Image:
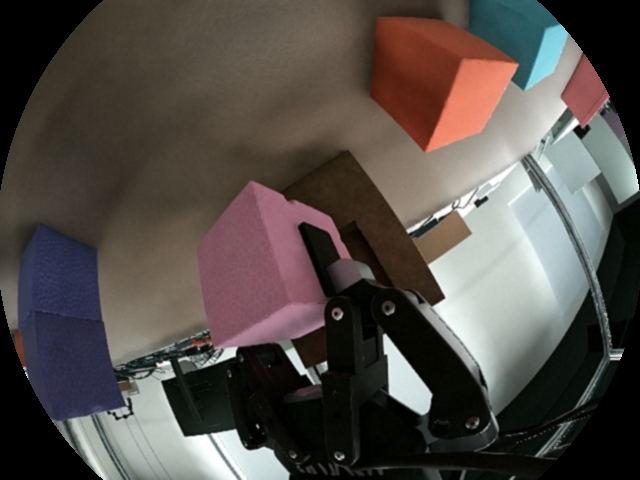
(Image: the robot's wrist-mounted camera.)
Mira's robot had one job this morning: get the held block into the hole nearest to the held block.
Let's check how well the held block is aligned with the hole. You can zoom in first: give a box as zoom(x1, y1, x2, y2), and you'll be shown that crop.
zoom(240, 90, 510, 360)
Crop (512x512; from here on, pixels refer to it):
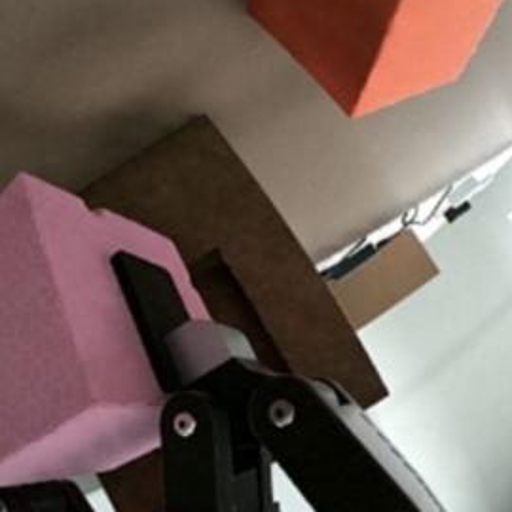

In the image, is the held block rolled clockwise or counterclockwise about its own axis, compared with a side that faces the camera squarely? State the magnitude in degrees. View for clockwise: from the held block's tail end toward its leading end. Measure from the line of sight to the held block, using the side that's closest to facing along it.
Counterclockwise, 32 deg

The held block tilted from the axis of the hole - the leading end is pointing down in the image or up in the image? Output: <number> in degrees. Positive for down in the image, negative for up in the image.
0

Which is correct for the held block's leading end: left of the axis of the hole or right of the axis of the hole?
Left

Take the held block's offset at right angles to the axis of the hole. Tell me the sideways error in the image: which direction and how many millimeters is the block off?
Left, 12.2 mm

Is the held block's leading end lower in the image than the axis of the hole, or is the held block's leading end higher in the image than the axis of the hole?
Lower

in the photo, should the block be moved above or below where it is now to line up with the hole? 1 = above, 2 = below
1

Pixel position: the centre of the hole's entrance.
(188, 352)

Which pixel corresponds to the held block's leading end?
(140, 359)

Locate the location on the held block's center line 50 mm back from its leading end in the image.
(20, 348)

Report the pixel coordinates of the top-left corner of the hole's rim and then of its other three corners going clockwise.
(89, 322), (218, 245), (299, 383), (156, 458)

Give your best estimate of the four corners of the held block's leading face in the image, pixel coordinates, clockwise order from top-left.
(61, 328), (172, 238), (253, 398), (110, 470)

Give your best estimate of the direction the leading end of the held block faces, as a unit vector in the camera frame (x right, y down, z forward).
[0.58, 0.18, 0.79]

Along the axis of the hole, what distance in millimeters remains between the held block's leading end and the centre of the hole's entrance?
Hard to tell from nearly end-on: about 6 to 23 mm. A side view would help.

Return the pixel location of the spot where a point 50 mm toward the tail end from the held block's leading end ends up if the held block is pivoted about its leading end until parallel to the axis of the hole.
(71, 350)

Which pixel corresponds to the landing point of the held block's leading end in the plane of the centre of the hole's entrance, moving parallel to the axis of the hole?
(157, 361)
